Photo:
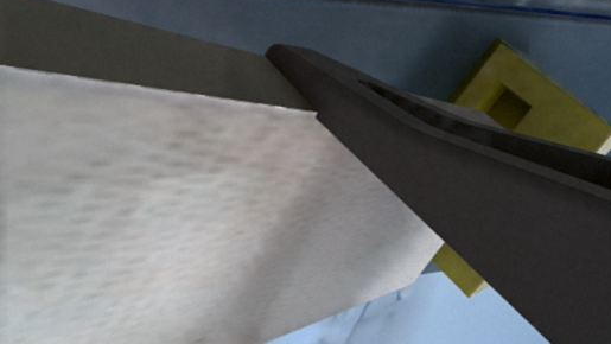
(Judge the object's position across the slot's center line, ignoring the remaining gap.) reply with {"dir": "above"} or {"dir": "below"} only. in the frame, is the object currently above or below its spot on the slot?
{"dir": "below"}
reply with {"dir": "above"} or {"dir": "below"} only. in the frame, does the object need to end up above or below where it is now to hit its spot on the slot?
{"dir": "above"}
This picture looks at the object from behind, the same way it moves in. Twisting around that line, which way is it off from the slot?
Counterclockwise.
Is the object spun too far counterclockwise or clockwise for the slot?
Counterclockwise
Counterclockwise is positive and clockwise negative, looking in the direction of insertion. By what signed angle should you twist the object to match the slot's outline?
-2.2°
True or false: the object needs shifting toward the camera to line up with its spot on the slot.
False
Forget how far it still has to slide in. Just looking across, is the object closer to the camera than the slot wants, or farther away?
closer
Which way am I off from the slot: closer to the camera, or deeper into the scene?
Closer to the camera.
